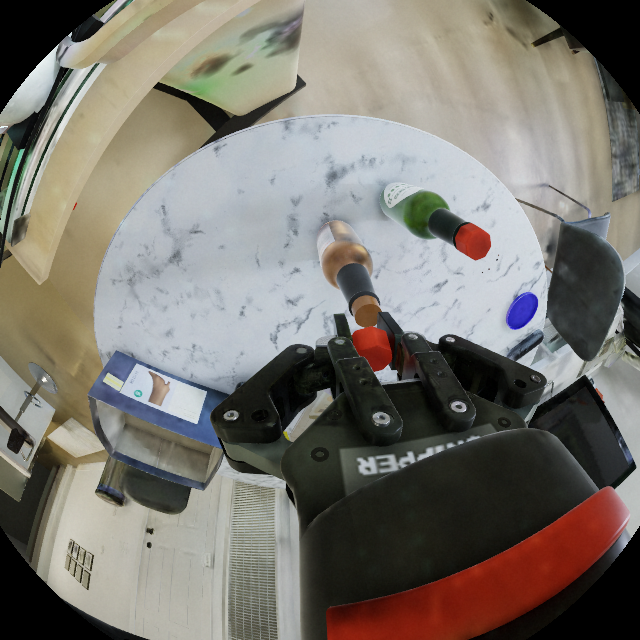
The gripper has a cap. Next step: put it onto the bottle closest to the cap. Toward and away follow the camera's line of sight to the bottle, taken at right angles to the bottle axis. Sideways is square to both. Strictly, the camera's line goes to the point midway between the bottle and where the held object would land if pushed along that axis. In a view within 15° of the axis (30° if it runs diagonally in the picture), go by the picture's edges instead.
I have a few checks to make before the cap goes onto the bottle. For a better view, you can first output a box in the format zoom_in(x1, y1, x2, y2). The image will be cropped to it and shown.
zoom_in(270, 260, 400, 390)
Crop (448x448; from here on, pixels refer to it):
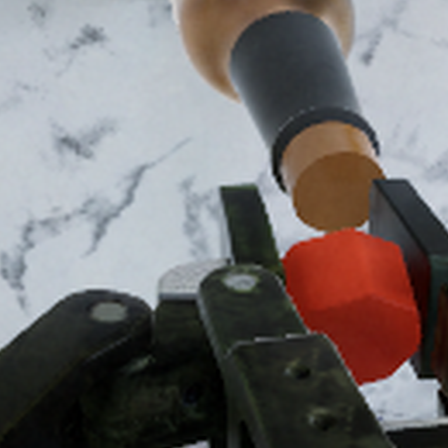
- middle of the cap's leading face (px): (335, 282)
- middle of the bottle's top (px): (340, 193)
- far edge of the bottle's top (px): (352, 230)
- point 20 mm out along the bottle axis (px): (363, 253)
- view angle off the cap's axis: 48°
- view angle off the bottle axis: 36°
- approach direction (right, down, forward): [-0.07, -0.57, 0.82]
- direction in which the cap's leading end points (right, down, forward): [-0.06, -0.65, 0.75]
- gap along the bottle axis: 36 mm
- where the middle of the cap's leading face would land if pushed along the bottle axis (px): (297, 168)
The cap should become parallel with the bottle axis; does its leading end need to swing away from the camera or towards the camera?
away
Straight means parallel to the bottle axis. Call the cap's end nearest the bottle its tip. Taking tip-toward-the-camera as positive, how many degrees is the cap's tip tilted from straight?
6 degrees
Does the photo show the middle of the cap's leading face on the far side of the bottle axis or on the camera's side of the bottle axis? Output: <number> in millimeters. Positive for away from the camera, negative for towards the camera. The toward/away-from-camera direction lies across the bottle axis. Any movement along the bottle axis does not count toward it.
-10
